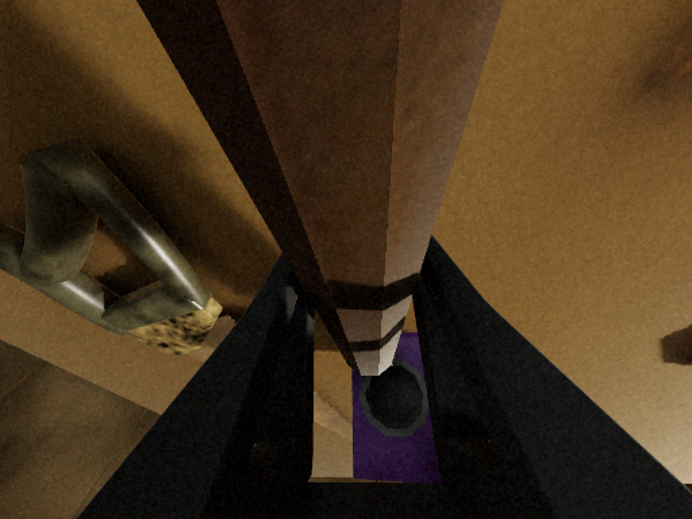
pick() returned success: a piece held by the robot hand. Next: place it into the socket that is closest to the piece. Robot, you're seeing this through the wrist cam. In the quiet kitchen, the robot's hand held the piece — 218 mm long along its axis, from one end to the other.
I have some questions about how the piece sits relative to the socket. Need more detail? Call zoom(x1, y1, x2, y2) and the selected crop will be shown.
zoom(270, 170, 530, 430)
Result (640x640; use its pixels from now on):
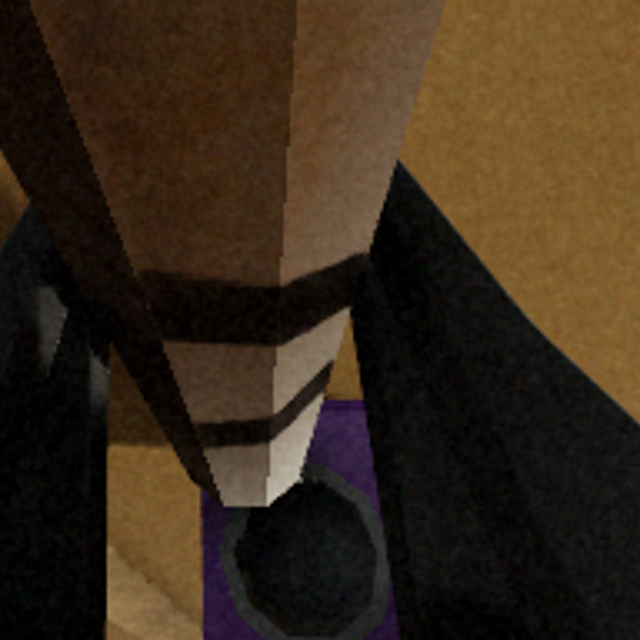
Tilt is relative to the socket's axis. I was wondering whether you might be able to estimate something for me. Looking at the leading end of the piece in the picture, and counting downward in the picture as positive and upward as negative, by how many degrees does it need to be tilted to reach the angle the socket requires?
-7.4°
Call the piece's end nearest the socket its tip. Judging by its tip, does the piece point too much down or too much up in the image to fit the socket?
down
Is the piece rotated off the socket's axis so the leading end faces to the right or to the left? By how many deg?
3.6° left
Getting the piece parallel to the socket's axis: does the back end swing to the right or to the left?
left
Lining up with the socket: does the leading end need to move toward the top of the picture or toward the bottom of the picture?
down
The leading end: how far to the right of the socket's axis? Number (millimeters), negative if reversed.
-14.8
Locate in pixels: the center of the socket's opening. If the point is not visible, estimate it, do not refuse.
(304, 553)
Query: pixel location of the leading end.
(242, 440)
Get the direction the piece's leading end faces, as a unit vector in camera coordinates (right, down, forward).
[0.11, 0.57, 0.82]
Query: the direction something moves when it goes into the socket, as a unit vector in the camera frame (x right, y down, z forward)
[0.17, 0.45, 0.87]
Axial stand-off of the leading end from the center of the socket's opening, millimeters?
Can't tell exactly from nearly end-on: probably 0 to 8 mm. A side view would settle it.
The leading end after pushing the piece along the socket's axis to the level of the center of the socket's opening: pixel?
(243, 442)
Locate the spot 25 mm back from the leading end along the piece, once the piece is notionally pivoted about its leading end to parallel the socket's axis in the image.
(233, 430)
